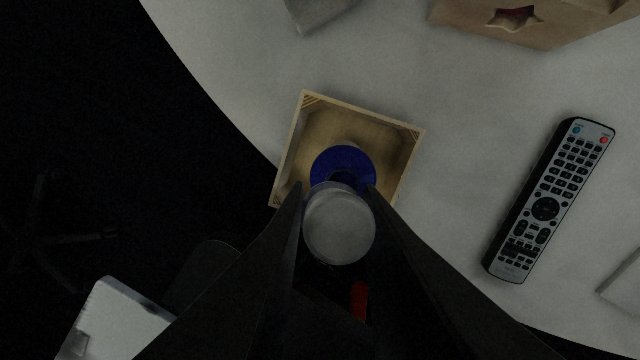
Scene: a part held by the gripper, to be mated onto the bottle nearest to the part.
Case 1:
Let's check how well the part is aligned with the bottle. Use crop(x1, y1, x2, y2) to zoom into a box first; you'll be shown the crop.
crop(260, 140, 430, 310)
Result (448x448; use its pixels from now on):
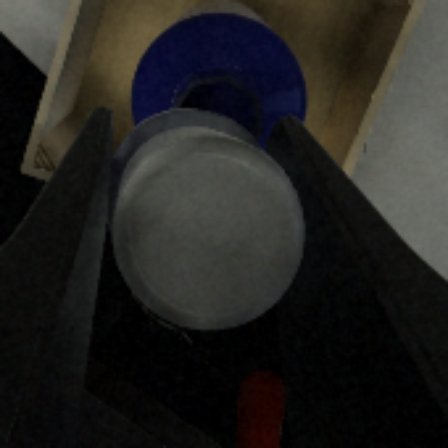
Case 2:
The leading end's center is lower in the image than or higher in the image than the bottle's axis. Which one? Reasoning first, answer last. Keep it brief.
Leading end at x=183, y=185, bottle at x=216, y=121
Gap along the axis ≈ 37.6 mm
Pushed straight on, it lands at x=192, y=137
Its miss has a component of 16.3 px toward the bottom of the picture
Scale that way ≈ 3.93 px/mm
Offset = 16.3 / 3.93 = 4.1 mm
=> Lower
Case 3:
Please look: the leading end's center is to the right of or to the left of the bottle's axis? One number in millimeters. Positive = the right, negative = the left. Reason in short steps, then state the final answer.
Leading end at x=183, y=185, bottle at x=216, y=121
Gap along the axis ≈ 37.6 mm
Pushed straight on, it lands at x=192, y=137
Its miss has a component of 23.8 px to the left
Scale that way ≈ 4.05 px/mm
Offset = 23.8 / 4.05 = 5.9 mm
=> -5.9
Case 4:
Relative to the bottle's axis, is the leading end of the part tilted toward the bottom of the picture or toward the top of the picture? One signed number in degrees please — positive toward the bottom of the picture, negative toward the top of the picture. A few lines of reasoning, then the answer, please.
Leading end at x=183, y=185
30 mm back along its center line: x=199, y=210
If it were straight, that would be at x=171, y=251
The difference has a component of 39.5 px toward the top of the picture
At about 6.6 px/mm, that's 39.5 / 6.6 = 6.0 mm
Its tail end leans asin(6.0 / 30) = 12° that way, so its leading end points toward the bottom of the picture
=> 12
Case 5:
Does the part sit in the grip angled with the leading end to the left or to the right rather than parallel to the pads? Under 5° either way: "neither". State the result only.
neither
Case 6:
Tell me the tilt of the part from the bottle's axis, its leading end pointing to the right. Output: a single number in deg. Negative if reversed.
-7
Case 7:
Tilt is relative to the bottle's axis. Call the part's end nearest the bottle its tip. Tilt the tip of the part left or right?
Right
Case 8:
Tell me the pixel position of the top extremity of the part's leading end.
x=183, y=108
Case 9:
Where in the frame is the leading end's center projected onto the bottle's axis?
x=215, y=165
